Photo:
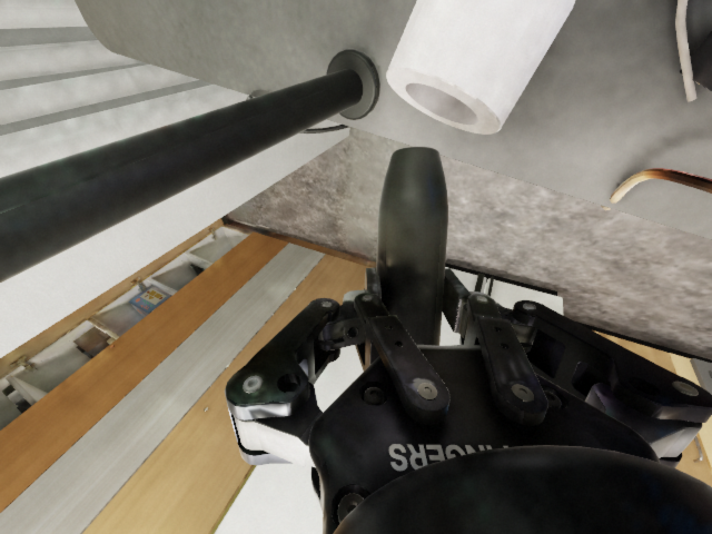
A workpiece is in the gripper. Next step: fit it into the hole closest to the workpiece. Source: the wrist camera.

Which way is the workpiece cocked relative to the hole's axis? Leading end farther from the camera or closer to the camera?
farther
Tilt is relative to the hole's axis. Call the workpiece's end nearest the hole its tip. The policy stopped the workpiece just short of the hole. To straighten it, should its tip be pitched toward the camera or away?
Its tip should be pitched toward the camera.
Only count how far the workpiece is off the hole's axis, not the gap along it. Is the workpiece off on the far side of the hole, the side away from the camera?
No
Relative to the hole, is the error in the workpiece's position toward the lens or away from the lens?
Toward the lens
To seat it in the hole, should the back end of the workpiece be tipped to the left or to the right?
left
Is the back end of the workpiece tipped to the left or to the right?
right
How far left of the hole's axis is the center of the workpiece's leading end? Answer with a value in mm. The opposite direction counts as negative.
+1
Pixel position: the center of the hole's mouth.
(440, 105)
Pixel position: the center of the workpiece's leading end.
(415, 151)
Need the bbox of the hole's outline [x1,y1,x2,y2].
[405, 83, 478, 124]
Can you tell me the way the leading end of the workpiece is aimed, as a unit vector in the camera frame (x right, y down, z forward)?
[0.01, -0.98, -0.17]
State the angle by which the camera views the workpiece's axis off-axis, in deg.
77°
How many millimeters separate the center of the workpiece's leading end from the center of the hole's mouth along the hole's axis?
25 mm
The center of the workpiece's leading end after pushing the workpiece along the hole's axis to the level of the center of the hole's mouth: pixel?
(440, 102)
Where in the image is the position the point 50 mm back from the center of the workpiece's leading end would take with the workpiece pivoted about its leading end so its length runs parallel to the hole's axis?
(374, 233)
